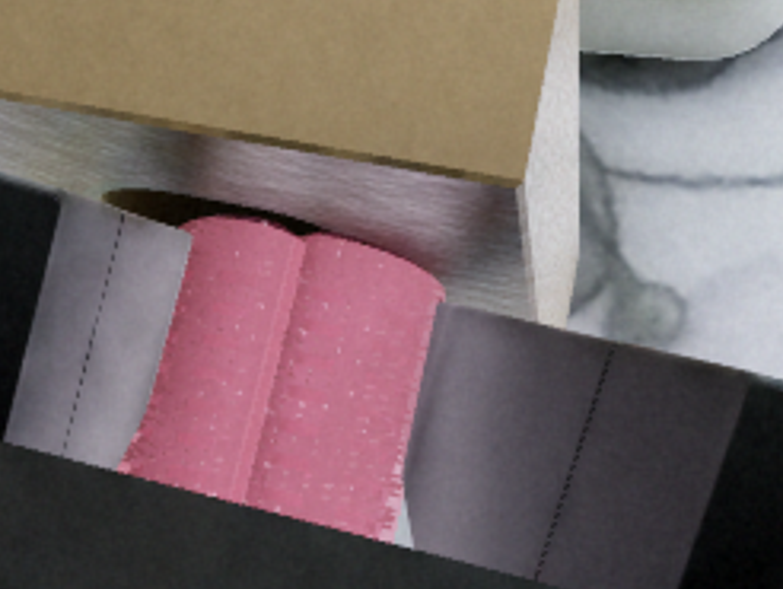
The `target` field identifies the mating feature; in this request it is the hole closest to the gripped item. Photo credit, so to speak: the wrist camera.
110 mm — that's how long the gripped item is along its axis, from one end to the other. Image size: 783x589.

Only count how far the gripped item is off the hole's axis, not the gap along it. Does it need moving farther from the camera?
Yes.
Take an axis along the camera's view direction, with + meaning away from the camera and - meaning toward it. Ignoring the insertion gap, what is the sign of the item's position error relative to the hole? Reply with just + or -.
-
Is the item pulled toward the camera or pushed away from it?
pulled
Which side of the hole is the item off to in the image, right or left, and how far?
Right, 7.9 mm
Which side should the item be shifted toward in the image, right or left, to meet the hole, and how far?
Left, 7.9 mm
